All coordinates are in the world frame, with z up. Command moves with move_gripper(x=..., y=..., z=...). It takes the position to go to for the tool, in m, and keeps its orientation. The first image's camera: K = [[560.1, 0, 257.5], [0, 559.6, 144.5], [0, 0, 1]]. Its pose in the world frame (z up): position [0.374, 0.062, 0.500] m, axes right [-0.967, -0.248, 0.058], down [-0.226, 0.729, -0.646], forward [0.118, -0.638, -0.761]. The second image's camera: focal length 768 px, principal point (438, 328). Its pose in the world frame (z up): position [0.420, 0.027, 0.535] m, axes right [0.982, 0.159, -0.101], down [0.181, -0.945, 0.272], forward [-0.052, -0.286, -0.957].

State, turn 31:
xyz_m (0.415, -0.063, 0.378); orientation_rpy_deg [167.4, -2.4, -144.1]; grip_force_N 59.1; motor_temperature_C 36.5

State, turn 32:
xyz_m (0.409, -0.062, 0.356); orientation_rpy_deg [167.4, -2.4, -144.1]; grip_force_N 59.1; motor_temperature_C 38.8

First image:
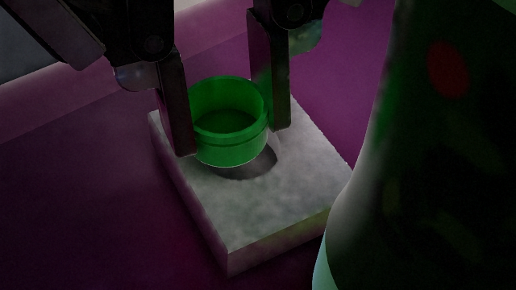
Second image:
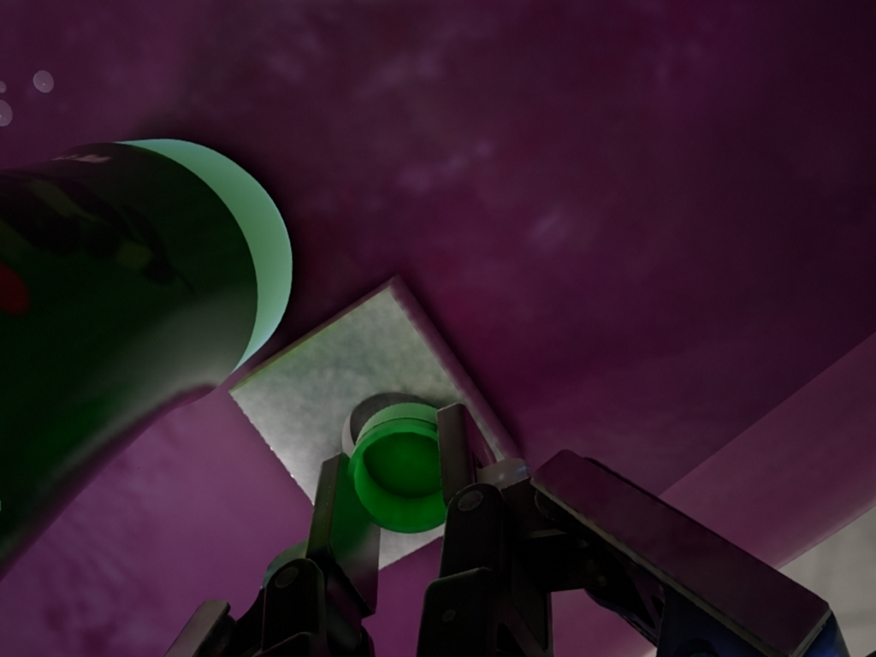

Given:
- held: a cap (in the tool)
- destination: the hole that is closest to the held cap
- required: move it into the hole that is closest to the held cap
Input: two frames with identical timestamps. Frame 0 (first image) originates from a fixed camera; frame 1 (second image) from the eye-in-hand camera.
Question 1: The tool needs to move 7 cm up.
move_gripper(x=0.409, y=-0.062, z=0.426)

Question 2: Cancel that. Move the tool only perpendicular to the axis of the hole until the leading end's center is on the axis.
move_gripper(x=0.404, y=-0.062, z=0.356)
